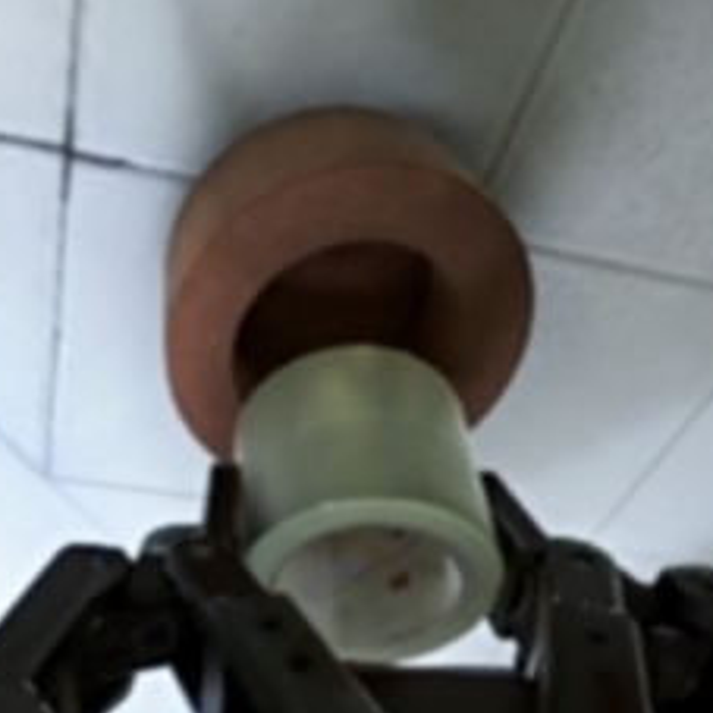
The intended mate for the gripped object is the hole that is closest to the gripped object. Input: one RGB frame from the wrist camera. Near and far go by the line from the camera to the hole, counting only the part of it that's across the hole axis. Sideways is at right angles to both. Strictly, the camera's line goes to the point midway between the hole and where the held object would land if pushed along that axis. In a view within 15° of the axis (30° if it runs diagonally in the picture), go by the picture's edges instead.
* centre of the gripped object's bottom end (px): [346, 442]
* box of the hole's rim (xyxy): [230, 240, 465, 449]
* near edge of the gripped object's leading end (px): [313, 352]
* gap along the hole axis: 10.1 mm
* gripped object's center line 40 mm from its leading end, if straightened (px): [382, 558]
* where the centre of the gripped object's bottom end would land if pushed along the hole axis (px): [338, 418]

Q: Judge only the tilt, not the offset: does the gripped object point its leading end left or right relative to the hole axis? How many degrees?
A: right, 6.6°

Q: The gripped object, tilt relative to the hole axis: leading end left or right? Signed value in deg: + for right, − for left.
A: 6.6

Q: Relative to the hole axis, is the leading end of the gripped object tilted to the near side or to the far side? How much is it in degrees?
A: near side, 0.2°

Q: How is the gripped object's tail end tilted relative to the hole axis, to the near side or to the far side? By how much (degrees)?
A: far side, 0.2°

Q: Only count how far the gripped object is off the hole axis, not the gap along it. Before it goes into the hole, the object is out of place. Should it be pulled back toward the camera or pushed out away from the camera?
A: Pulled back

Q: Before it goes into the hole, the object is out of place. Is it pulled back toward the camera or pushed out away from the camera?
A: Pushed out
